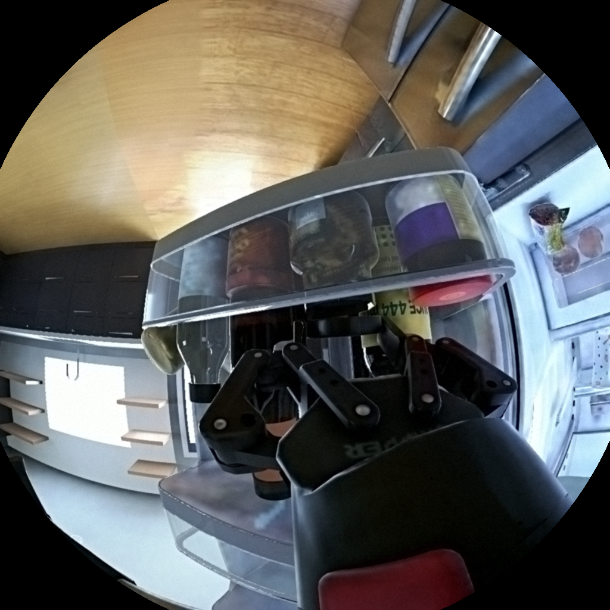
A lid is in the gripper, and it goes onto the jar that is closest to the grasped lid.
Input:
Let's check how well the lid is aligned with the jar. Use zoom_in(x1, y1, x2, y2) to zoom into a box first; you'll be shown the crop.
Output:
zoom_in(280, 240, 410, 370)
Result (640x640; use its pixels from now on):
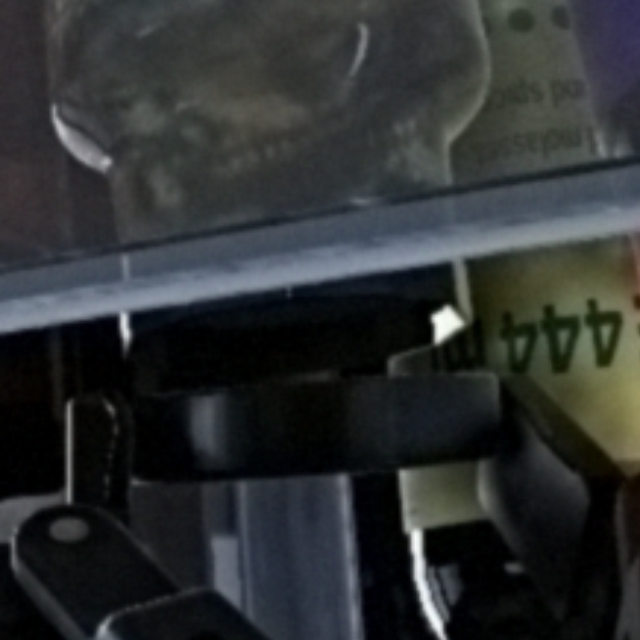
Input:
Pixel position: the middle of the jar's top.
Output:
(297, 343)
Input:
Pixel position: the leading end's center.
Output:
(301, 390)
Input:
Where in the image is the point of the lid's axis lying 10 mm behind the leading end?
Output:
(305, 457)
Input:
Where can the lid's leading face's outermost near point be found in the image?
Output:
(300, 381)
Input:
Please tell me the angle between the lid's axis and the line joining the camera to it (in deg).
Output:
87.7°
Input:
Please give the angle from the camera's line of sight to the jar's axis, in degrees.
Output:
77.7°
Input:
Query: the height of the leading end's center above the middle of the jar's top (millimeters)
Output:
7 mm
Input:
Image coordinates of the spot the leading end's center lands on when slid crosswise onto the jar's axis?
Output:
(301, 388)
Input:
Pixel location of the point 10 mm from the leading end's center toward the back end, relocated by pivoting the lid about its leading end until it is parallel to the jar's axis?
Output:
(306, 457)
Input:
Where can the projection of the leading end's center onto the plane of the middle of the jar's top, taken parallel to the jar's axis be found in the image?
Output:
(297, 346)
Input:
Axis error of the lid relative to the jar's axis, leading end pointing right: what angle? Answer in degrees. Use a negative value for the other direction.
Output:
0.8
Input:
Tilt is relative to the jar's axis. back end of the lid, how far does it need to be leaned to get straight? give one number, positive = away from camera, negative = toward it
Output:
-7.6°
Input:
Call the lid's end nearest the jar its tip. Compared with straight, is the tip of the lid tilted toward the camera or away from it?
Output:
The tip is tilted 7.6° toward the camera.
